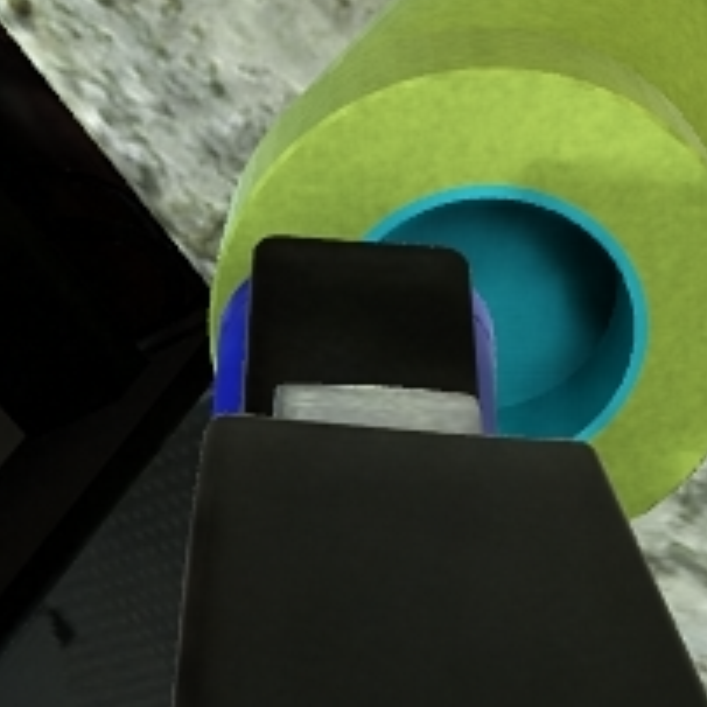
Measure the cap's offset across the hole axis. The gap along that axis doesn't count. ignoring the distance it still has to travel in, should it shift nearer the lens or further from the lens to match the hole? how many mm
further from the lens, 5 mm

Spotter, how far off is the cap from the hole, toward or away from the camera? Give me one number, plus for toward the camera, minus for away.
+5 mm

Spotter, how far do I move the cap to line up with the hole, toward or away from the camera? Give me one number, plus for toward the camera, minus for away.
-5 mm

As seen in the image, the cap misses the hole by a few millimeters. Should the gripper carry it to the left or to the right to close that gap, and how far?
To the right, 15 mm

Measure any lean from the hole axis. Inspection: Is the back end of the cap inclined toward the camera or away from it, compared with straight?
The back end is inclined 20° away from the camera.
